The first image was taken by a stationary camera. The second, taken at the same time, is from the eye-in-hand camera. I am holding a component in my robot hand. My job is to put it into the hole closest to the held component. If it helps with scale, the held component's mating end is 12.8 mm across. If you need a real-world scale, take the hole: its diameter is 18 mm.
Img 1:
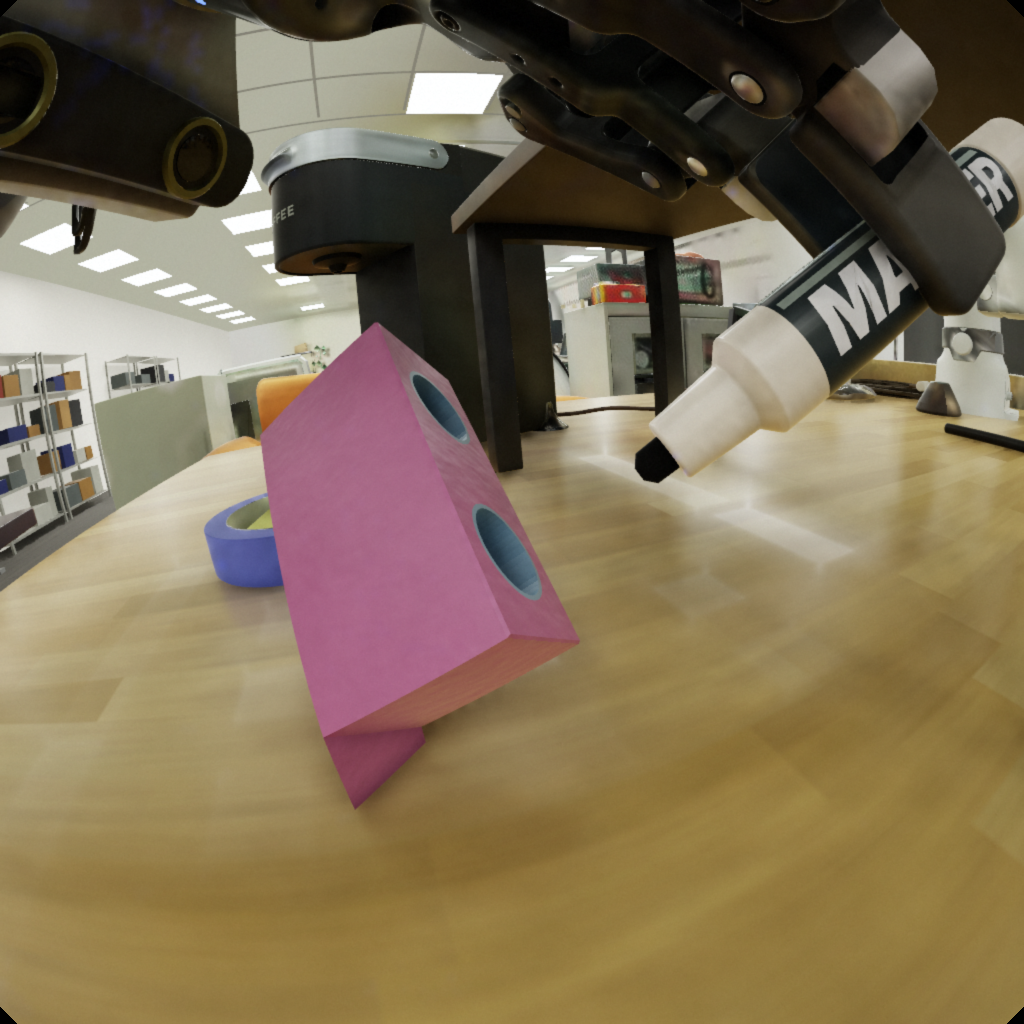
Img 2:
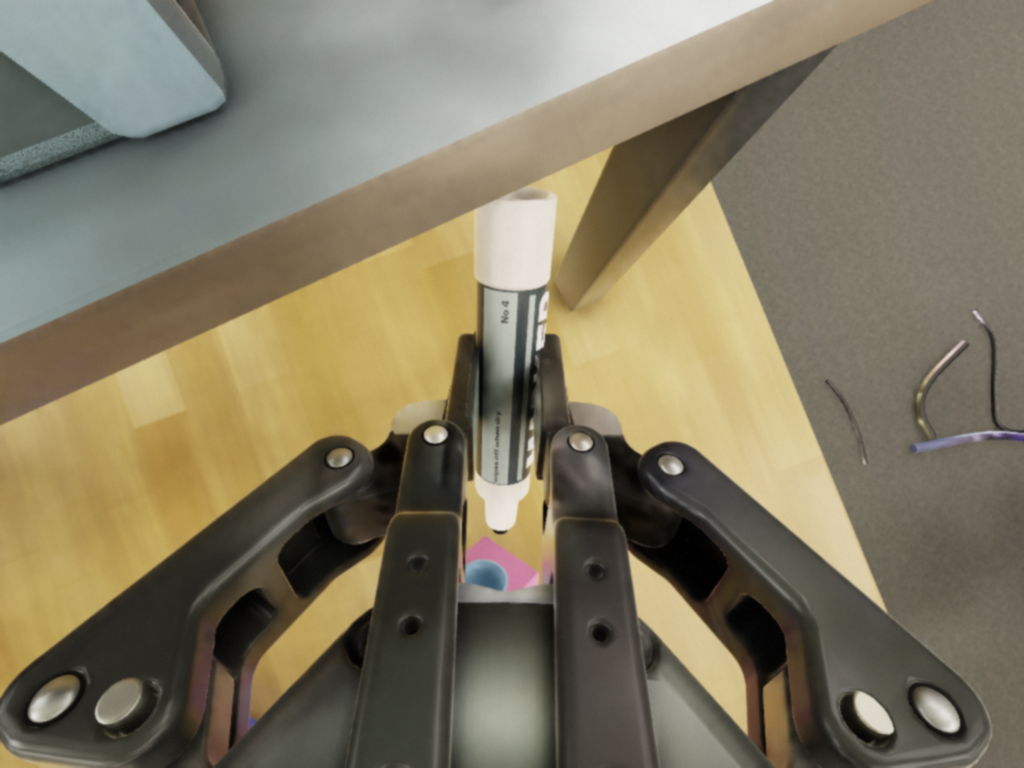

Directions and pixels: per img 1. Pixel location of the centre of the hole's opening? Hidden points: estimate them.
[508, 550]
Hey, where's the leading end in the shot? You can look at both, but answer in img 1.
[639, 474]
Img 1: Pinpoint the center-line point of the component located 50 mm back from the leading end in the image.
[863, 291]
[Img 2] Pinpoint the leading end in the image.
[500, 530]
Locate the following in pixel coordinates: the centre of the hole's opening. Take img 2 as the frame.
[482, 580]
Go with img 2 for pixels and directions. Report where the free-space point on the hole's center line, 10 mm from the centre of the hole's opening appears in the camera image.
[482, 561]
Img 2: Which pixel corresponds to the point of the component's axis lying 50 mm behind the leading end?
[505, 418]
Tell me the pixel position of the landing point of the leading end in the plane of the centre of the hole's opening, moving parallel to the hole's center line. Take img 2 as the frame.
[498, 580]
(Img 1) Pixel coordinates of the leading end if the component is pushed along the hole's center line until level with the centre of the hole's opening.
[504, 564]
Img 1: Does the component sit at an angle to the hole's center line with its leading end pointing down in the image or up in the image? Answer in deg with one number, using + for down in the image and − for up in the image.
4
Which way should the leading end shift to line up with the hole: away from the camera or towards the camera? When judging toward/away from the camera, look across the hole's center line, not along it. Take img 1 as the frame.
Away
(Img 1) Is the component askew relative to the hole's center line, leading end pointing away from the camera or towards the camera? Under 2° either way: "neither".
neither
